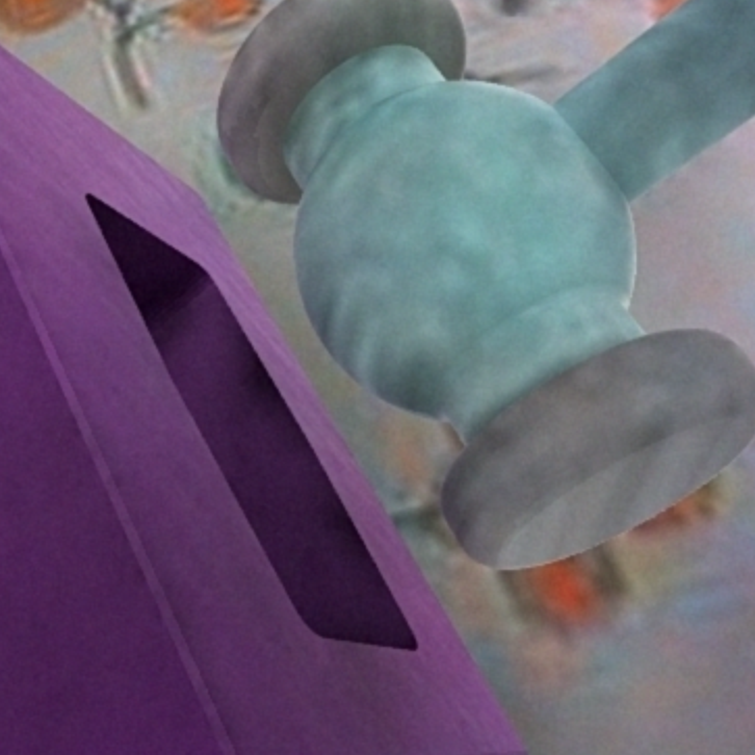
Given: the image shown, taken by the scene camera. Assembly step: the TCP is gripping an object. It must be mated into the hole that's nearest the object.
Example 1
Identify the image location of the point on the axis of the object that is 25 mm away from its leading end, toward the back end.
[501, 222]
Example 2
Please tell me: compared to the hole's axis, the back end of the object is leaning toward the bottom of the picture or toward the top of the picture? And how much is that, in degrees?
1° down
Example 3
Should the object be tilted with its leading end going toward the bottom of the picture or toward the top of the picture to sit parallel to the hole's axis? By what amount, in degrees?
1° down
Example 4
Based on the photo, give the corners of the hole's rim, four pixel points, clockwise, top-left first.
[71, 181], [213, 273], [428, 653], [302, 634]
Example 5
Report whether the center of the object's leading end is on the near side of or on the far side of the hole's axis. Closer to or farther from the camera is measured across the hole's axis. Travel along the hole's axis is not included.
near side
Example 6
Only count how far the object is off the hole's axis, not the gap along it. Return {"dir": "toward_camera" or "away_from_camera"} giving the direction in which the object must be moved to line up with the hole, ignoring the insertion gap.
{"dir": "away_from_camera"}
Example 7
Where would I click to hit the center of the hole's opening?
[247, 414]
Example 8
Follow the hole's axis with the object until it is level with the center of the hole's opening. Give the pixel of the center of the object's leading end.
[238, 417]
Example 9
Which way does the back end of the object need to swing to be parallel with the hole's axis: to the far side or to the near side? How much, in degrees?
1° to the near side
